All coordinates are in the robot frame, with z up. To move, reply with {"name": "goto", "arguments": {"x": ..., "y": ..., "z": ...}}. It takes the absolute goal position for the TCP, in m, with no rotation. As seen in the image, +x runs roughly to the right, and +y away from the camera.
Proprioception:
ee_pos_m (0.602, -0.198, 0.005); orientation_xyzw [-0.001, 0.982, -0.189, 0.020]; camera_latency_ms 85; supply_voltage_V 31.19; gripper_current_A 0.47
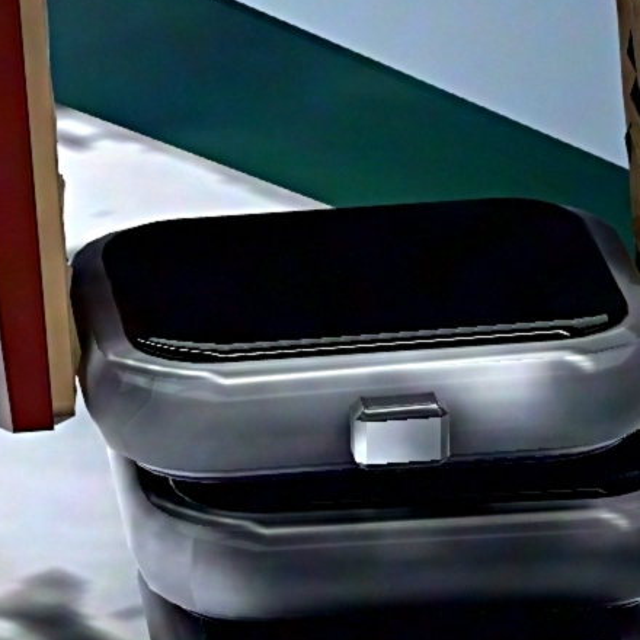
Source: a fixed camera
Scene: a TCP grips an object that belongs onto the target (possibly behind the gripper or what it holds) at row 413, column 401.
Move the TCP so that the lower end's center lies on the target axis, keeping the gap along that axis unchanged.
{"name": "goto", "arguments": {"x": 0.606, "y": -0.193, "z": 0.005}}
